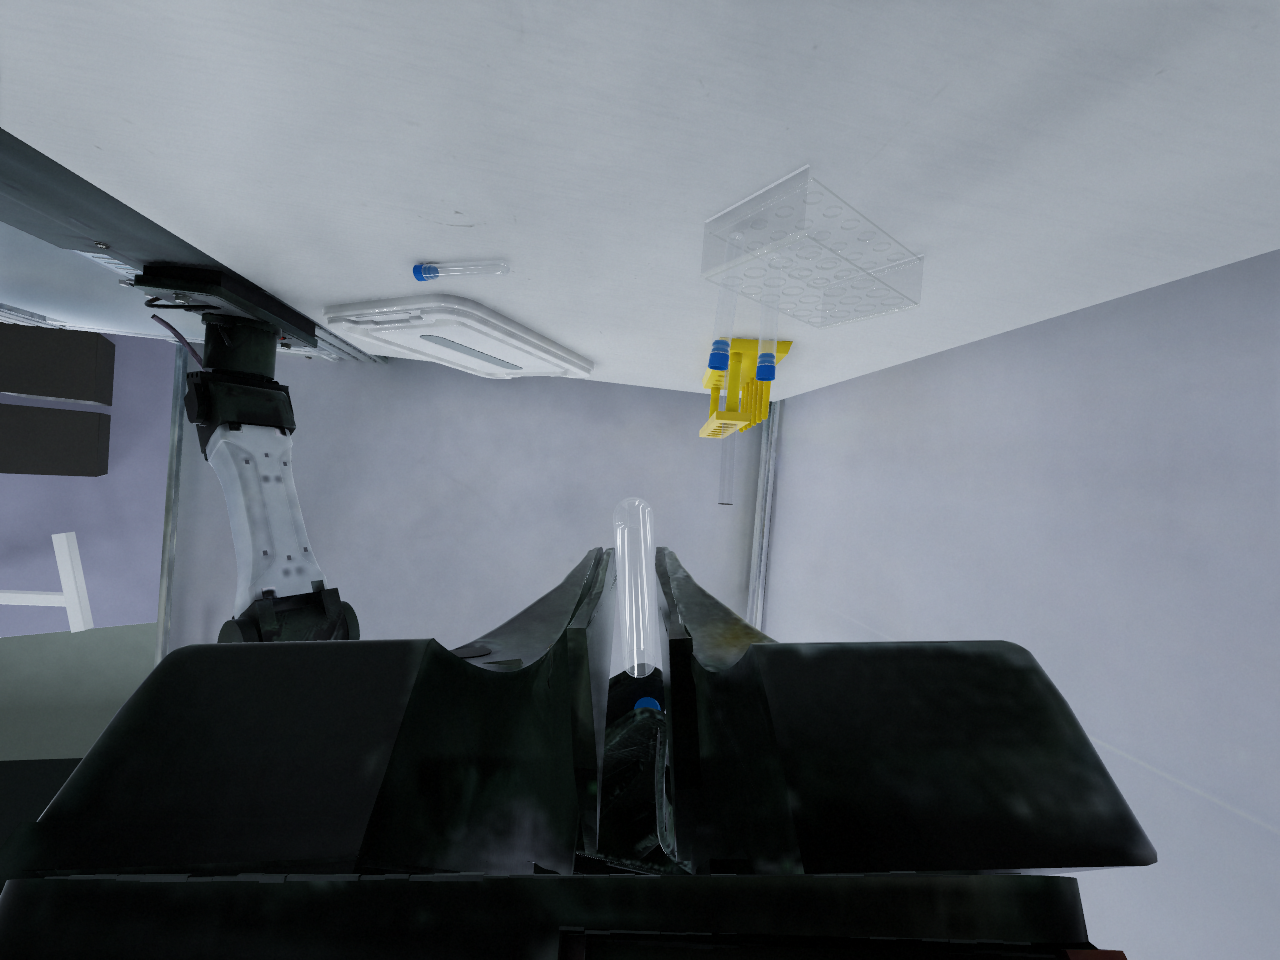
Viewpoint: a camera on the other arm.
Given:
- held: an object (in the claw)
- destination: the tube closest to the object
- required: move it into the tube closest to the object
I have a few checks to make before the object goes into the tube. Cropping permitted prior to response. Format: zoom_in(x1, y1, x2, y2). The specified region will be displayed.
zoom_in(590, 600, 720, 730)
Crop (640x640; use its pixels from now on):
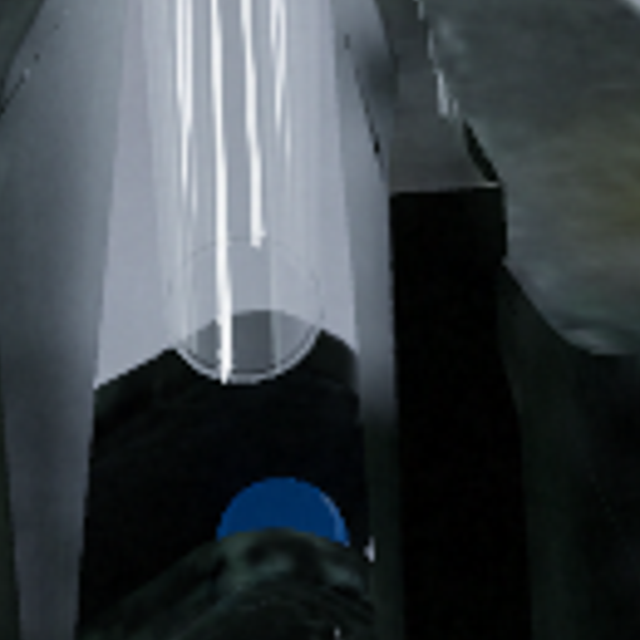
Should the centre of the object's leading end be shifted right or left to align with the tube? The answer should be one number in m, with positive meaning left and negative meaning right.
0.002
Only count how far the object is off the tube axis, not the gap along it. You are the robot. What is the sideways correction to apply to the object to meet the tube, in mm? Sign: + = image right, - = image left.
-2 mm
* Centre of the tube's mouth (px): (243,307)
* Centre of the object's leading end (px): (281,532)
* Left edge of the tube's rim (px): (167,310)
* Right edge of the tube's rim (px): (319,304)
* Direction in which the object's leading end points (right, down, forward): [-0.02, -0.81, -0.59]
